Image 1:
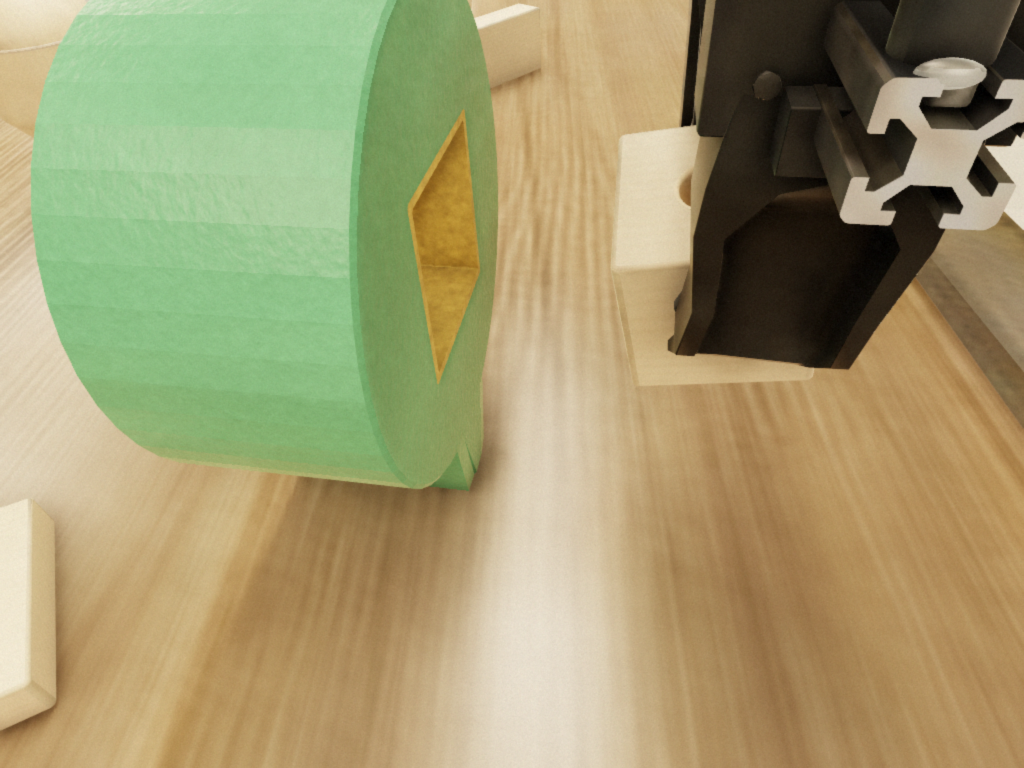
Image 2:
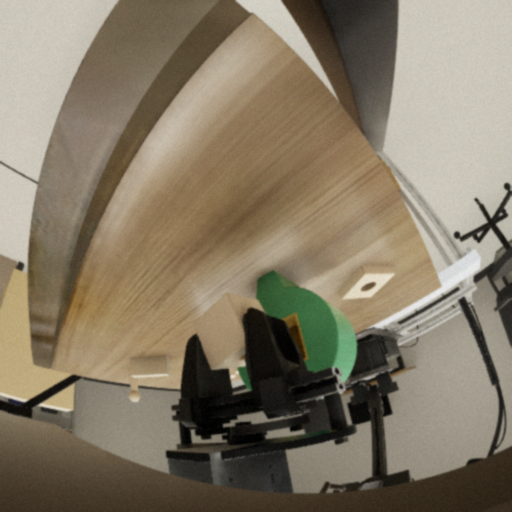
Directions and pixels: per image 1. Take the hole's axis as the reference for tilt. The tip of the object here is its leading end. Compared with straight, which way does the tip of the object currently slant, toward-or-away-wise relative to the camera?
Away from the camera
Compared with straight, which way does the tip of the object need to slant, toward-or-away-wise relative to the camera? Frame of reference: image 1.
Toward the camera
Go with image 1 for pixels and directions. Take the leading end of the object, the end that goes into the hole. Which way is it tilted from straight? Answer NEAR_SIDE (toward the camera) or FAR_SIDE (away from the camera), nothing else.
FAR_SIDE
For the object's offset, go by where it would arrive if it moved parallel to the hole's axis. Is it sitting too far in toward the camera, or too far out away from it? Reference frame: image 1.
Too far out away from it
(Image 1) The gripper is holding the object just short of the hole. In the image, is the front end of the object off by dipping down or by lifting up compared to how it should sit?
down
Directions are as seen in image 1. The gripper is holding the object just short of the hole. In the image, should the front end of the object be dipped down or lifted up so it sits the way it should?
up
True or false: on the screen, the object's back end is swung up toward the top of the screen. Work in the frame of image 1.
True
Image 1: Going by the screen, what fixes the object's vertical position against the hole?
Bring it higher
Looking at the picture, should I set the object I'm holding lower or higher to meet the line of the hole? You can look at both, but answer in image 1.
higher
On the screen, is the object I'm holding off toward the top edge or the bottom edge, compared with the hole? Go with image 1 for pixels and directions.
bottom
